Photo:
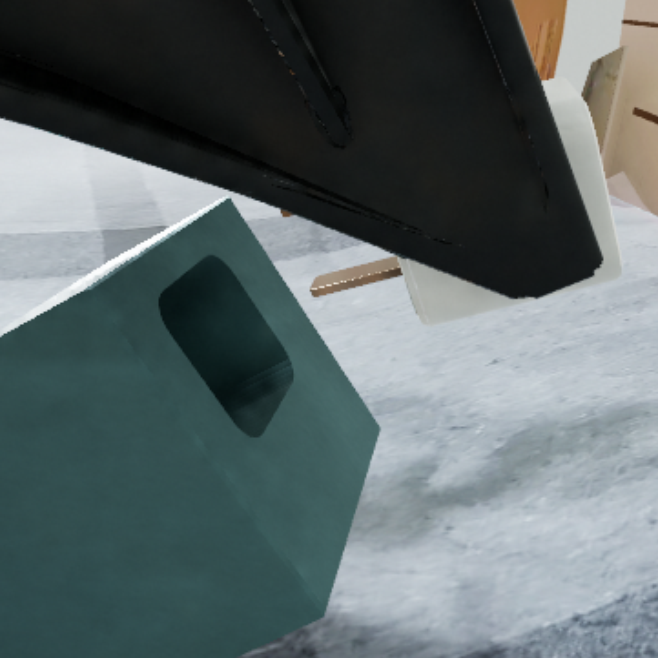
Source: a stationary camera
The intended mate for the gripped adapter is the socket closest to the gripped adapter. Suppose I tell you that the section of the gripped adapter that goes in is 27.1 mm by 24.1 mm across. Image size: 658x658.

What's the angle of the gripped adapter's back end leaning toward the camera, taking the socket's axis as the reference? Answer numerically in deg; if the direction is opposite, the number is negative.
-4

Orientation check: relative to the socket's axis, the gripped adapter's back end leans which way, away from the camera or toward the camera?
Away

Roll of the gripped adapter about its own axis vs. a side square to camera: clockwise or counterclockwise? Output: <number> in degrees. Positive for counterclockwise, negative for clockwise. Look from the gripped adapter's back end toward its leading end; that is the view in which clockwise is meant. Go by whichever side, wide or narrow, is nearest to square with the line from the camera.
+16

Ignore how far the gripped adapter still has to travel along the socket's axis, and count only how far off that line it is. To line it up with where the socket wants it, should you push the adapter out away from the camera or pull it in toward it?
Push out

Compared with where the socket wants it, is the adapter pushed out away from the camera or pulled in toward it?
Pulled in

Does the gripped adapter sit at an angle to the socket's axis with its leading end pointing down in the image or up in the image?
Up

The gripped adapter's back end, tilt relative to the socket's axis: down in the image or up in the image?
Down

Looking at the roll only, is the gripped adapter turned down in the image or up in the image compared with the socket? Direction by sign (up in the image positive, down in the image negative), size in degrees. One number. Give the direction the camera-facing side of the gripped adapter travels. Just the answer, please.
-4

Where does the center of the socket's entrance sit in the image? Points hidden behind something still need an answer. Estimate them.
(233, 341)

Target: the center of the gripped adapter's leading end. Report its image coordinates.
(298, 248)

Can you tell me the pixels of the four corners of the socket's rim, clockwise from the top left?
(148, 303), (216, 247), (299, 370), (253, 450)

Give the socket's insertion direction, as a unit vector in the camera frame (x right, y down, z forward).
[-0.88, 0.45, 0.14]

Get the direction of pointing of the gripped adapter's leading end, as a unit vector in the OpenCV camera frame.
[-0.97, 0.24, 0.04]

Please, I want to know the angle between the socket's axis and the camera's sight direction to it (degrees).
64

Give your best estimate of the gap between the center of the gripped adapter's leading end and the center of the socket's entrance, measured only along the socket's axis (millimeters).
17

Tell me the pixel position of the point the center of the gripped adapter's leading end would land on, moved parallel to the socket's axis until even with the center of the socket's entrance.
(200, 301)
